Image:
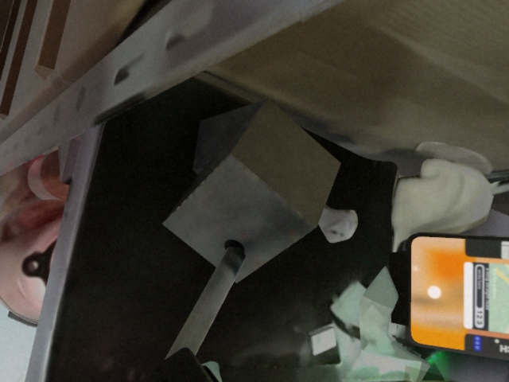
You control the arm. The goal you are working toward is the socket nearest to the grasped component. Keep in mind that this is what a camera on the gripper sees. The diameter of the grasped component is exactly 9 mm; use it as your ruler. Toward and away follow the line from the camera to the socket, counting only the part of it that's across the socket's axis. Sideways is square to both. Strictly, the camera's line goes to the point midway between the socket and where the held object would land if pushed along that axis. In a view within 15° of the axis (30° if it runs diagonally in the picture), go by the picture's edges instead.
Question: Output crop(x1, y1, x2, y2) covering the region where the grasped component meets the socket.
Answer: crop(170, 210, 280, 320)
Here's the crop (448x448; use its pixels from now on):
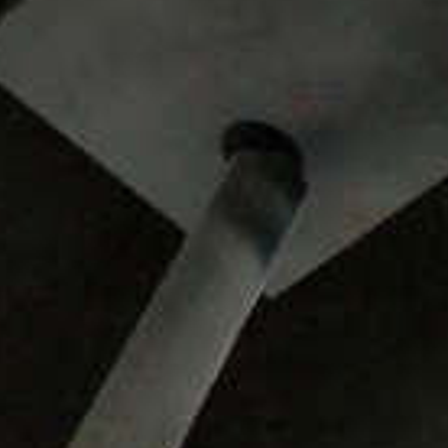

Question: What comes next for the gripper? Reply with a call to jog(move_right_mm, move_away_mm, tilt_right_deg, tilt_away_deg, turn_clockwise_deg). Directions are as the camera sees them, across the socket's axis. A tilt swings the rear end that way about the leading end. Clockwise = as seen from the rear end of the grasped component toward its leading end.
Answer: jog(-2.0, 1.9, 0, -7, 0)
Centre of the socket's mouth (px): [262, 154]
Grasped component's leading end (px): [277, 165]
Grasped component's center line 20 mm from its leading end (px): [197, 312]
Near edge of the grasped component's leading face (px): [287, 146]
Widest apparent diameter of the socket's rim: 91 px
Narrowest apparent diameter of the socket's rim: 59 px
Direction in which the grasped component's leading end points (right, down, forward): [0.38, -0.66, 0.64]
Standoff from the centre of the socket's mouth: 2 mm
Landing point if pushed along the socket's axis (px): [283, 153]
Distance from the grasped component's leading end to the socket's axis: 3 mm
